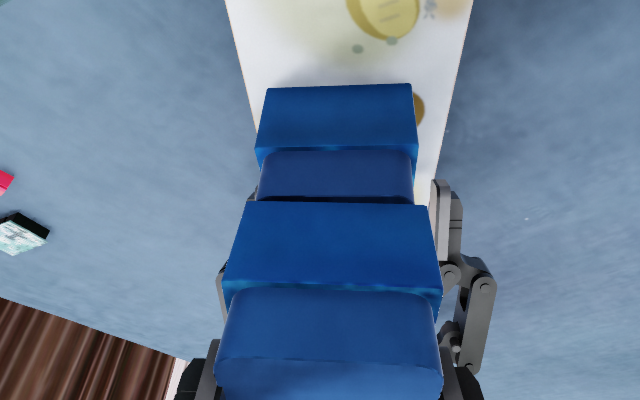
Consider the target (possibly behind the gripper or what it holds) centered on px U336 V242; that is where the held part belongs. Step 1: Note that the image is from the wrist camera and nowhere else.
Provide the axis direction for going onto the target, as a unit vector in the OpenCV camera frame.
[0.06, -0.78, 0.62]

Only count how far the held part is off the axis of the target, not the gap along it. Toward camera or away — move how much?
2.1 mm toward the camera.

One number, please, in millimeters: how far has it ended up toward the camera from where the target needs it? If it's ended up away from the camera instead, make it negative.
-2.1 mm

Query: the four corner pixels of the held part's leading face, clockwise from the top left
(244, 199), (428, 204), (408, 320), (262, 314)

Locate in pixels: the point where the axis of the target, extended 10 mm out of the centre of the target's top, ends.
(335, 264)

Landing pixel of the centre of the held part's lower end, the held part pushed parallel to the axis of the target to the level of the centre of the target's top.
(336, 245)

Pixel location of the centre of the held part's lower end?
(335, 266)

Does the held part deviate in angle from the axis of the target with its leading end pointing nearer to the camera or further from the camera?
Further

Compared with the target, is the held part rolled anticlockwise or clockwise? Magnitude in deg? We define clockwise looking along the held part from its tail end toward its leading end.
Clockwise, 3°

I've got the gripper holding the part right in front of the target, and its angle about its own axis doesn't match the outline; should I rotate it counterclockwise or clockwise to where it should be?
Rotate it 3° counterclockwise.

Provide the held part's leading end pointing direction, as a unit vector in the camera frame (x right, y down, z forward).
[0.06, -0.61, 0.79]

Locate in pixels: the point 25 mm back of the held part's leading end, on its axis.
(332, 319)

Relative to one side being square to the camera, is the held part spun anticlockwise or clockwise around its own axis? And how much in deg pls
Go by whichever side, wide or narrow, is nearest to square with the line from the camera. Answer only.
Anticlockwise, 2°

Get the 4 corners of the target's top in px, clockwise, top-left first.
(248, 196), (418, 195), (406, 279), (276, 277)

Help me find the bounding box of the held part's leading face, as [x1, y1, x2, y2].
[244, 199, 428, 320]
